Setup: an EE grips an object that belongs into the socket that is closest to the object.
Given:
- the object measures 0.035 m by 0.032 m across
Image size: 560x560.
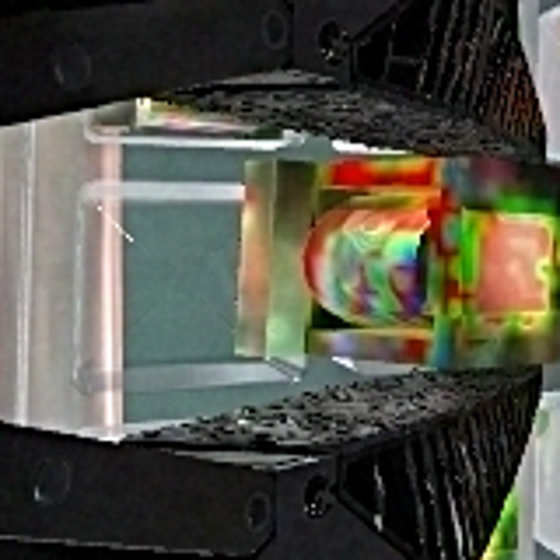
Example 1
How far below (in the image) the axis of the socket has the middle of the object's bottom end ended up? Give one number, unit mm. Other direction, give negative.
-5
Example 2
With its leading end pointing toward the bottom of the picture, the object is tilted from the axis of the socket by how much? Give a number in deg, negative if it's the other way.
-1
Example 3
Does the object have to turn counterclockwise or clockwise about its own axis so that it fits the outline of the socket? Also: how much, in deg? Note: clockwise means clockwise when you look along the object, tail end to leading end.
counterclockwise, 2°
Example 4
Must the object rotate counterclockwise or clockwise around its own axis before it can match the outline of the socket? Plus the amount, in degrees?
counterclockwise, 2°
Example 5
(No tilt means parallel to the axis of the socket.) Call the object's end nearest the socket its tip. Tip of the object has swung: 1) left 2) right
1
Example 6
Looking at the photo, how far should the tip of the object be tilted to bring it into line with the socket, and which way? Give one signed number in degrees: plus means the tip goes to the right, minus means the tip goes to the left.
22°
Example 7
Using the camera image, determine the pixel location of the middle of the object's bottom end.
[321, 258]
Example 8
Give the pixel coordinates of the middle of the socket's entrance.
[197, 285]
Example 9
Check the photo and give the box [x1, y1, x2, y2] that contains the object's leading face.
[231, 179, 400, 333]
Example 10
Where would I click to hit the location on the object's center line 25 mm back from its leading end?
[408, 260]
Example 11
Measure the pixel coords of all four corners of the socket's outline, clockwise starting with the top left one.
[77, 180], [311, 185], [307, 381], [70, 396]
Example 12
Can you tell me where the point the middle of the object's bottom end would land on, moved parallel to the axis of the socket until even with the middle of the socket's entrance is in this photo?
[288, 257]
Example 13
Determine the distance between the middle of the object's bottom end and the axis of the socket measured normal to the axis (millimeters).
17 mm
